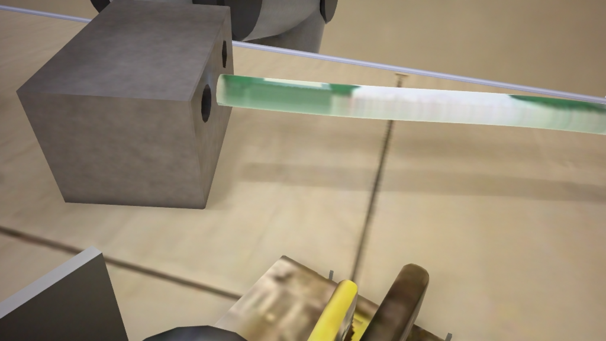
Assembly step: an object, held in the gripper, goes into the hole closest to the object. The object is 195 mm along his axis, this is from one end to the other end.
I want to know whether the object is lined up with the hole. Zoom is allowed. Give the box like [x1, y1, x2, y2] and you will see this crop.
[170, 0, 380, 210]
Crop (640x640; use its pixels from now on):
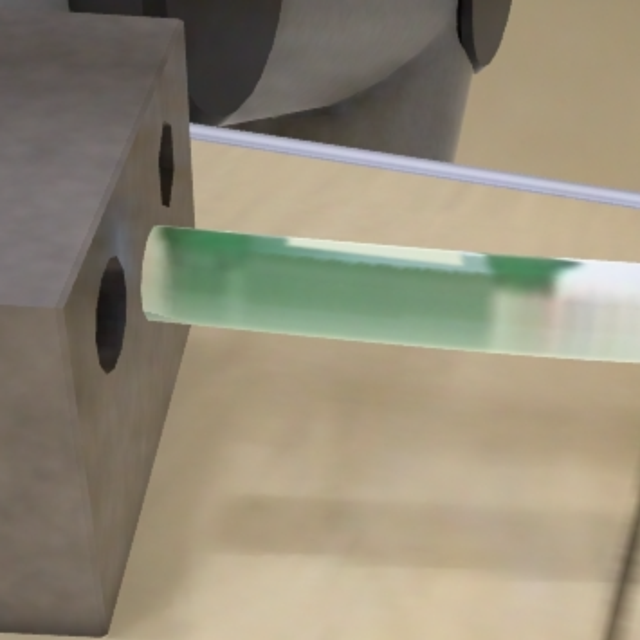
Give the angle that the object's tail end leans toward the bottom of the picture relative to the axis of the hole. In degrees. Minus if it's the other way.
1.4
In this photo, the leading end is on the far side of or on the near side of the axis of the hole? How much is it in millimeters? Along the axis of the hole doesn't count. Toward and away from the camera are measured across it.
3.6 mm to the far side
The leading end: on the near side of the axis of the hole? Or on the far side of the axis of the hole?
far side
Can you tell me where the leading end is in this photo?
(152, 272)
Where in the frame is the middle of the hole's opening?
(112, 315)
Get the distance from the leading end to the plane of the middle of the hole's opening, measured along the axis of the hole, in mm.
3.0
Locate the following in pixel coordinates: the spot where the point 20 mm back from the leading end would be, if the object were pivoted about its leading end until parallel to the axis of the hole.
(358, 284)
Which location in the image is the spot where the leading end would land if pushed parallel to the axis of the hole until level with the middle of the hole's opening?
(120, 270)
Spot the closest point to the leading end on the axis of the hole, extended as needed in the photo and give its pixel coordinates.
(144, 317)
